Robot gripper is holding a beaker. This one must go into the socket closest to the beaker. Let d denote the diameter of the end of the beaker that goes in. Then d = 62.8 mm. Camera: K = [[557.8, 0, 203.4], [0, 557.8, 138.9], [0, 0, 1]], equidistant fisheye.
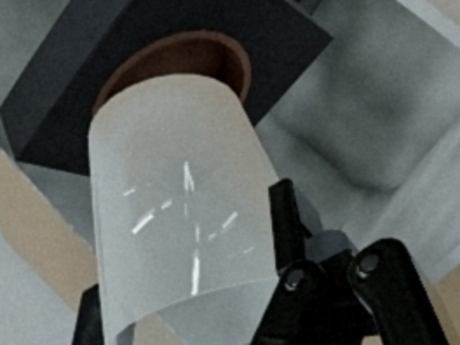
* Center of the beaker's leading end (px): (165,128)
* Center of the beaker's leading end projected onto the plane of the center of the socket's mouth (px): (156,112)
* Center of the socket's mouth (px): (174,104)
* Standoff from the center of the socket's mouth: 9 mm
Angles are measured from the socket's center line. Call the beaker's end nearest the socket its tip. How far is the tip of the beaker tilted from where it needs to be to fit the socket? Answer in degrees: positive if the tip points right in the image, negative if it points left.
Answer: +13.7°
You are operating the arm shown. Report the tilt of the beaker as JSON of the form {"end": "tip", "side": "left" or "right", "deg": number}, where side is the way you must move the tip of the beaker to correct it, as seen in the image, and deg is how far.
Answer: {"end": "tip", "side": "left", "deg": 13.7}
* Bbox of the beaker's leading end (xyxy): [88, 74, 240, 172]
